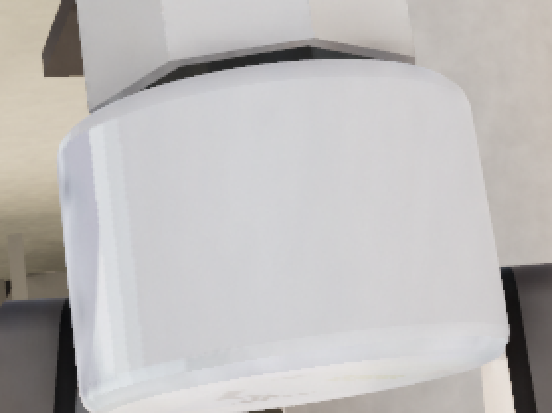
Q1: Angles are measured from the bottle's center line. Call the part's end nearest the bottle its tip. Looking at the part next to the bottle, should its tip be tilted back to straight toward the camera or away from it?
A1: Its tip should be tilted back away from the camera.
